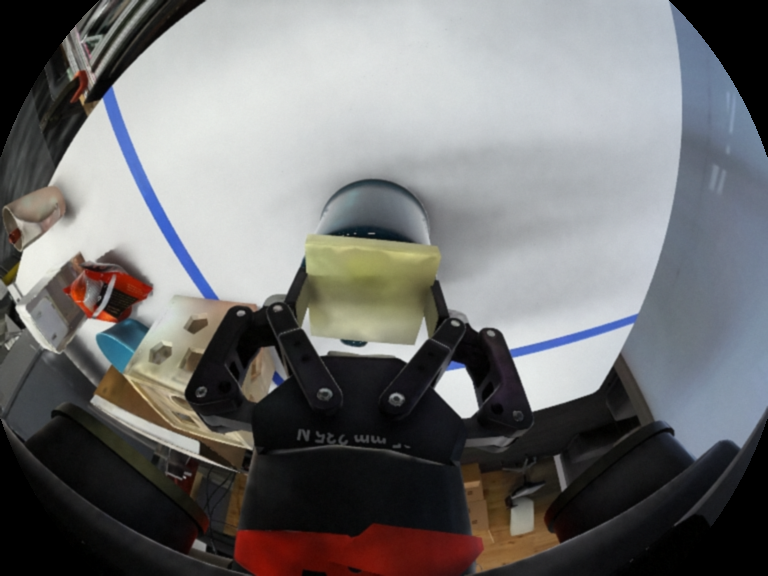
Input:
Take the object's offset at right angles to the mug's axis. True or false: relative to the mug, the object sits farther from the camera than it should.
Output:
False
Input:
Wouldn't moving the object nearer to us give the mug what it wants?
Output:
No
